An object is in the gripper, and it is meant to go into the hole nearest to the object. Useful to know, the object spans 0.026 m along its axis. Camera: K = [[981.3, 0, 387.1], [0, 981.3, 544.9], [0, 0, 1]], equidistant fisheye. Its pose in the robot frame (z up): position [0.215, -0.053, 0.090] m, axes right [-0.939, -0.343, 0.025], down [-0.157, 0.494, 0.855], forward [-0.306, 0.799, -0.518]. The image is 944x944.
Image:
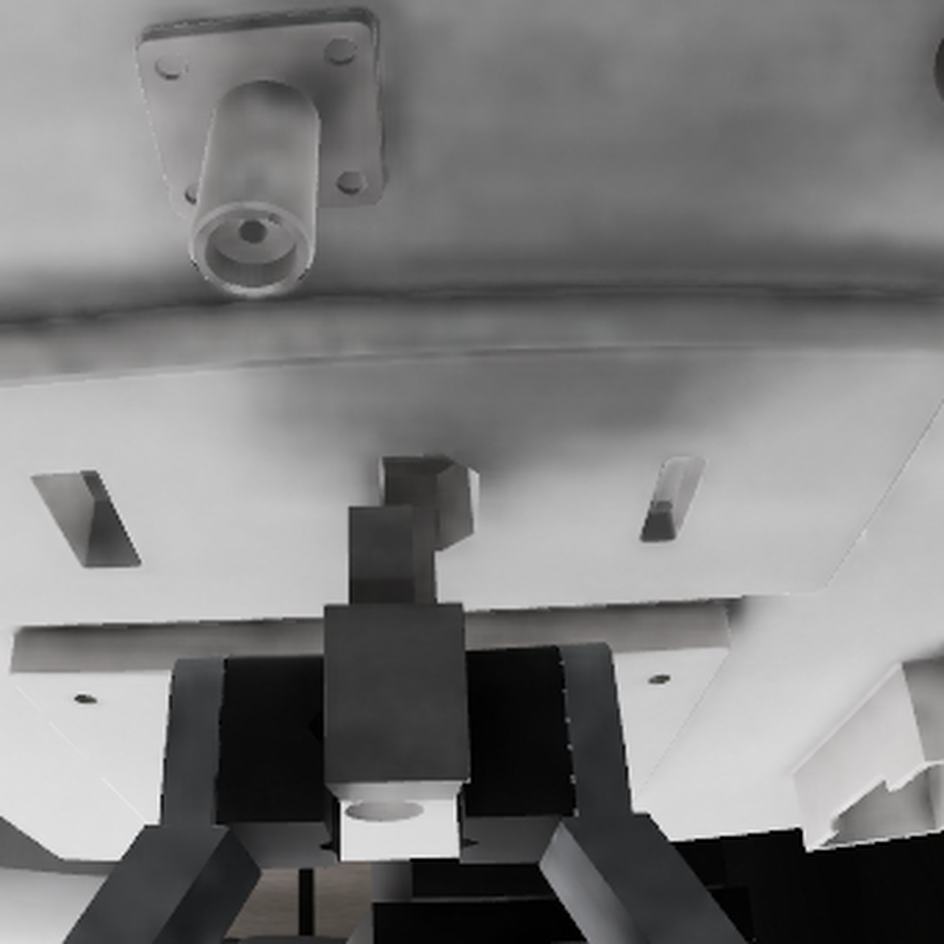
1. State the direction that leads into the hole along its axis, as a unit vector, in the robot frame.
[0.00, 0.00, -1.00]
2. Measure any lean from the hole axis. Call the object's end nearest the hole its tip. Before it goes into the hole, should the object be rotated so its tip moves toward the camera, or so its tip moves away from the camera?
It should be rotated so its tip moves away from the camera.
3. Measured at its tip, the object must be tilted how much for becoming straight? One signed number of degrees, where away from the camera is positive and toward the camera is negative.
+11.8°
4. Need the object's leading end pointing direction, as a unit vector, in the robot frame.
[0.07, -0.19, -0.98]
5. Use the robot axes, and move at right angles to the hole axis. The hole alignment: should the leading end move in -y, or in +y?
+y
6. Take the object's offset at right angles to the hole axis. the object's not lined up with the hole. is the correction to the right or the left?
to the right
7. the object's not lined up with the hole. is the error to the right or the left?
to the left
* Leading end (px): (390, 535)
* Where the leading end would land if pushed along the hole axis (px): (389, 493)
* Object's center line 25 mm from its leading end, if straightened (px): (398, 772)
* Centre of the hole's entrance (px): (428, 508)
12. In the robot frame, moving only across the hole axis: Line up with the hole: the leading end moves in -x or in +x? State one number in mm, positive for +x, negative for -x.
-5
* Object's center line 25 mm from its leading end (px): (396, 784)
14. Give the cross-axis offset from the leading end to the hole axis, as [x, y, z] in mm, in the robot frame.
[-5.0, 1.5, 0.0]
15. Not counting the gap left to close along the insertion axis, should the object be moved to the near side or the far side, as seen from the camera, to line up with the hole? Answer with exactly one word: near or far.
far
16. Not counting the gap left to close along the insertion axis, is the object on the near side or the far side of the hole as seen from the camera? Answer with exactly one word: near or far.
near
